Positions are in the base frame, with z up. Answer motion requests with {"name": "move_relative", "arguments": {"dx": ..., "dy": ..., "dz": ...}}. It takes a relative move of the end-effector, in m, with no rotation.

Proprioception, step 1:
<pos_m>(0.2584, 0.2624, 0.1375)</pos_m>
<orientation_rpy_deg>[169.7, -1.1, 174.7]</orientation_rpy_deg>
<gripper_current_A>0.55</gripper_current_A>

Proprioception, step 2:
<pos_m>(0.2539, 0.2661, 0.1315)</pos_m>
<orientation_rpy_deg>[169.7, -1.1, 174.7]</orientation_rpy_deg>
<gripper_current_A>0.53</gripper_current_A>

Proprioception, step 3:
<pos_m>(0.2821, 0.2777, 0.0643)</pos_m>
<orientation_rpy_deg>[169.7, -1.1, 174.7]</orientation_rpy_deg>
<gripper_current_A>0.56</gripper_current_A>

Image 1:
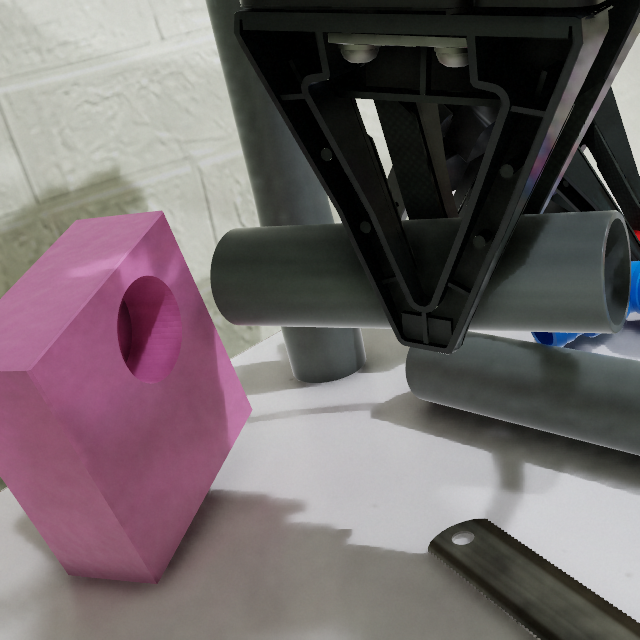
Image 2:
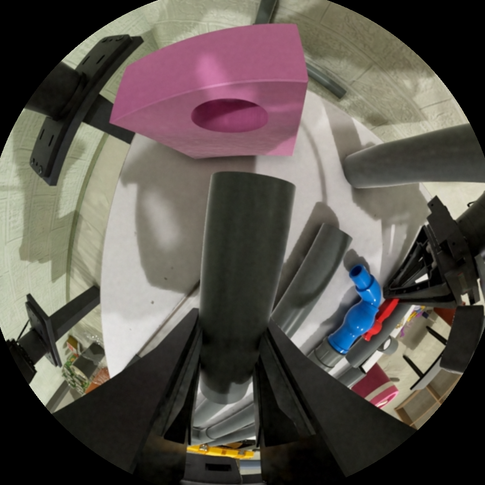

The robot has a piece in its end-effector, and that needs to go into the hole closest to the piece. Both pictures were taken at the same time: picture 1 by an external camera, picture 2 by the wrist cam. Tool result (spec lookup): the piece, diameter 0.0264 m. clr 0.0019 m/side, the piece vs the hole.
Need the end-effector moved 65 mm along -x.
{"name": "move_relative", "arguments": {"dx": -0.0650, "dy": 0.0000, "dz": 0.0000}}

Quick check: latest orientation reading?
[169.7, -1.1, 174.7]
